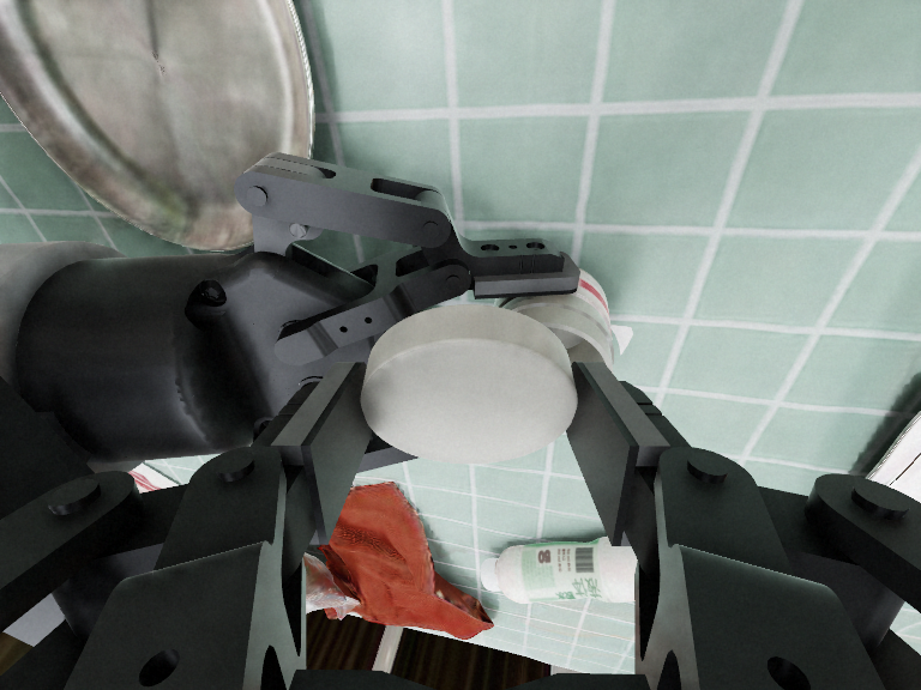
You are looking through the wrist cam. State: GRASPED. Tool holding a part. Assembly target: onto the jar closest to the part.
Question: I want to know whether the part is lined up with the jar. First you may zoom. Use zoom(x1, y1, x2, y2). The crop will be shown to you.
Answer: zoom(270, 30, 710, 470)
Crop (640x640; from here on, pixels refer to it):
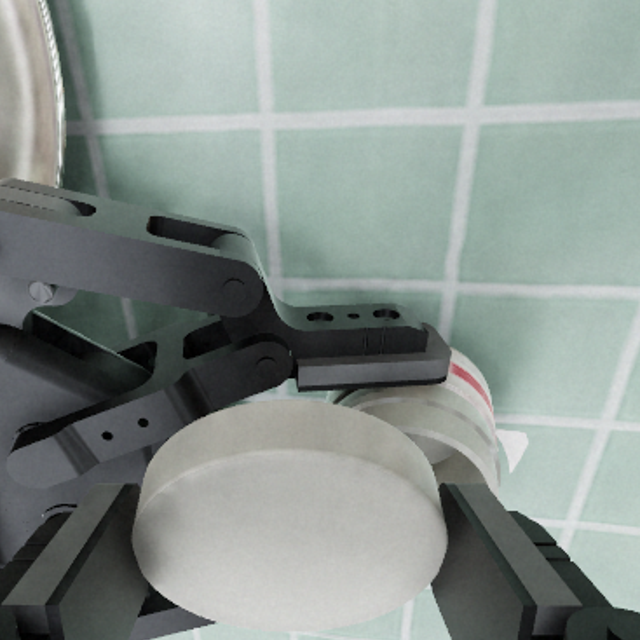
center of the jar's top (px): (398, 505)
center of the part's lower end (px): (288, 508)
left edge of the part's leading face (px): (144, 505)
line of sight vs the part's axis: 52°
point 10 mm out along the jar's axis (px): (396, 533)
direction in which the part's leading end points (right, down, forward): [0.01, -0.73, 0.69]
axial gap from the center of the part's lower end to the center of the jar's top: 31 mm
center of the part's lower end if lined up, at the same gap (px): (390, 604)
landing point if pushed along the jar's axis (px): (316, 419)
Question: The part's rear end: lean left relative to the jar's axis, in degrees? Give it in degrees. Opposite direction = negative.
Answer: -12
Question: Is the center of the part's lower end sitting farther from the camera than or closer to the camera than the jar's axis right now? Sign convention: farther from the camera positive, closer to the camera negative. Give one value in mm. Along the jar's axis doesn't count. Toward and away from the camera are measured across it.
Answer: -21
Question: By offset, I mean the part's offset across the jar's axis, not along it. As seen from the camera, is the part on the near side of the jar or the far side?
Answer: near
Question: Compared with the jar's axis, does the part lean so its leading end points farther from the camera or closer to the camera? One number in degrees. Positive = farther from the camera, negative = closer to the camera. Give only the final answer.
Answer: -9
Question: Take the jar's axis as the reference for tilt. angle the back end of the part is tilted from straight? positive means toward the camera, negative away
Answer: -9°
